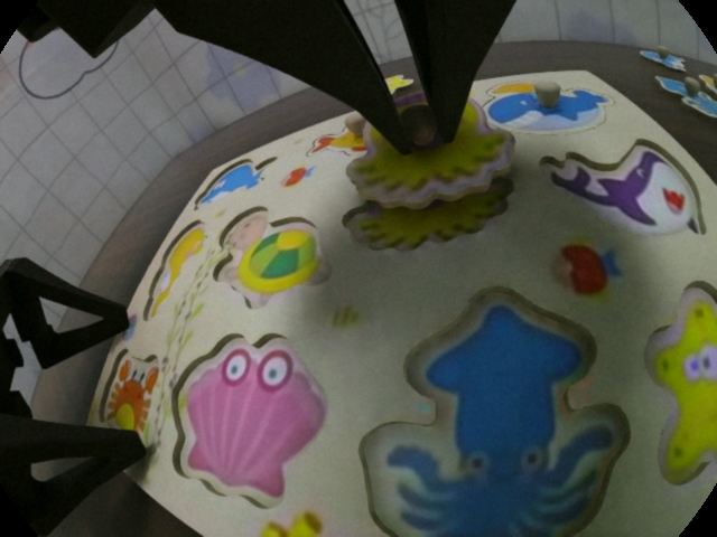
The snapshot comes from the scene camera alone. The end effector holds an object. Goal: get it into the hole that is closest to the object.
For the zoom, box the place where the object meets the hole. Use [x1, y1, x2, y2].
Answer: [250, 70, 550, 370]
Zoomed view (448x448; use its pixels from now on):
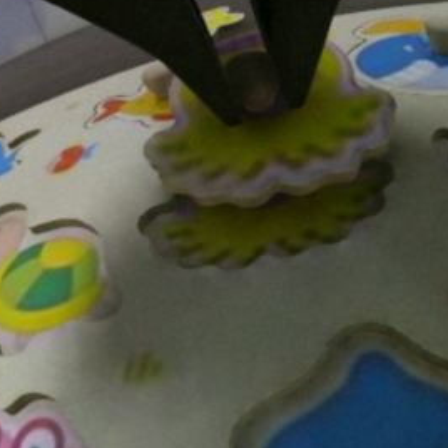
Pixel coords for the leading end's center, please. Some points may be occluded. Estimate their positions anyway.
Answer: (265, 111)
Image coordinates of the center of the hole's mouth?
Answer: (260, 179)
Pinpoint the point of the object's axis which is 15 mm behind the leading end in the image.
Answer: (252, 64)
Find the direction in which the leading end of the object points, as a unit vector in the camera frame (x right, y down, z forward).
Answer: [0.36, 0.36, 0.86]
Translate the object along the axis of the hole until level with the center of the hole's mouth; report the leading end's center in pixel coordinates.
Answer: (275, 149)
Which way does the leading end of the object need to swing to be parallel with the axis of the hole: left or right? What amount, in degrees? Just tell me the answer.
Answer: 0°
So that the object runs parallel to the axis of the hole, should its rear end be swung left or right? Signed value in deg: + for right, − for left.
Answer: 0
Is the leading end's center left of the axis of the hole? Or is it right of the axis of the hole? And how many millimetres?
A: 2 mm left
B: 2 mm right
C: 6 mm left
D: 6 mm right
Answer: D
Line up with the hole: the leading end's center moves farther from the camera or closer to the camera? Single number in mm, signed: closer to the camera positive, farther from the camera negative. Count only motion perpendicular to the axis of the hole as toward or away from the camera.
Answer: 11
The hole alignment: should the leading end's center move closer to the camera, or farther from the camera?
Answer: Closer
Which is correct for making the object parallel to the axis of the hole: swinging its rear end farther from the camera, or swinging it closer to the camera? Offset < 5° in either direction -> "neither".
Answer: Farther
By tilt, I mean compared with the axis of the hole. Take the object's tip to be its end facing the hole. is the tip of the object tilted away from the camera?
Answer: yes
